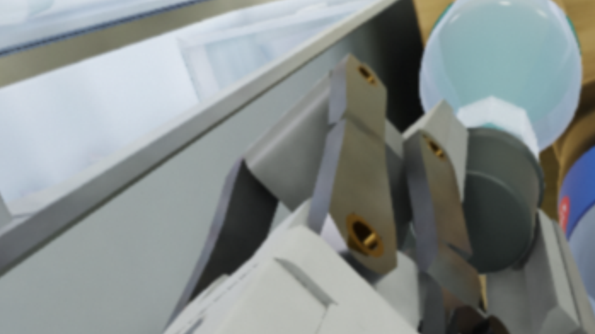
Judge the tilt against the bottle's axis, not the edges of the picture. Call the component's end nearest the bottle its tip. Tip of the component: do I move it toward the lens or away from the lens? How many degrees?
Away from the lens, 3°
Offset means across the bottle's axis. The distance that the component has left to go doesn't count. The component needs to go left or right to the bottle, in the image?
Right
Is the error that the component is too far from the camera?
Yes
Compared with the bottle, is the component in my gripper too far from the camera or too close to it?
It's too far from the camera.
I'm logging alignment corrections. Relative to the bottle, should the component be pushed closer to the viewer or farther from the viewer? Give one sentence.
It should be pushed closer to the viewer.
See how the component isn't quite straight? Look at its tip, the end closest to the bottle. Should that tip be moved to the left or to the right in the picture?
Left
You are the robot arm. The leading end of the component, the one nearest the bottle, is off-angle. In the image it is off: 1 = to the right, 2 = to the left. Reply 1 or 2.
1
